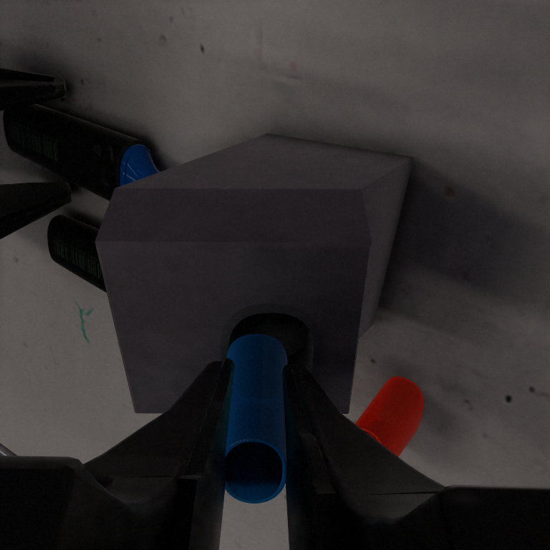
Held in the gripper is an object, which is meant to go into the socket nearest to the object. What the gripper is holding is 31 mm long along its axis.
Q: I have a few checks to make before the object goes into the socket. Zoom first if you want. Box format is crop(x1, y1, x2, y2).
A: crop(130, 210, 400, 480)
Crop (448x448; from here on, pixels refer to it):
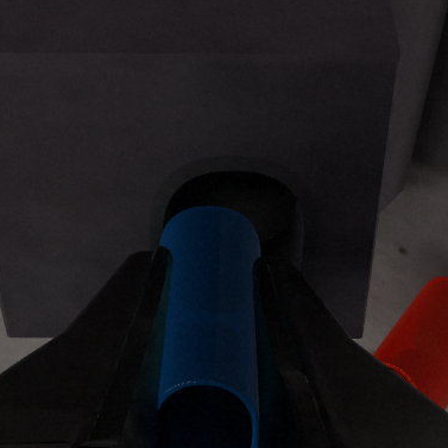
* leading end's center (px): (210,265)
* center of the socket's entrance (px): (233,246)
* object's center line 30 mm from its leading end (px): (204,432)
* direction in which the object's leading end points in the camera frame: [0.00, -0.64, 0.77]
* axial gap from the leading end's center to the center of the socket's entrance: 0.06 cm
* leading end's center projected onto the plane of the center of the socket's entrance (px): (210,262)
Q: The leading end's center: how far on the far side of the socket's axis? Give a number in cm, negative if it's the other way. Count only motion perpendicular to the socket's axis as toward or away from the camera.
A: 0.39
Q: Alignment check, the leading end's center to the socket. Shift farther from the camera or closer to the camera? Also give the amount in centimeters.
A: closer, 0.39 cm
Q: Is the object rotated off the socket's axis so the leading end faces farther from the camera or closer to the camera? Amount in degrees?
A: 0 degrees
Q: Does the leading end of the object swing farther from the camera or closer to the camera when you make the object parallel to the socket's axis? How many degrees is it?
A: 0 degrees
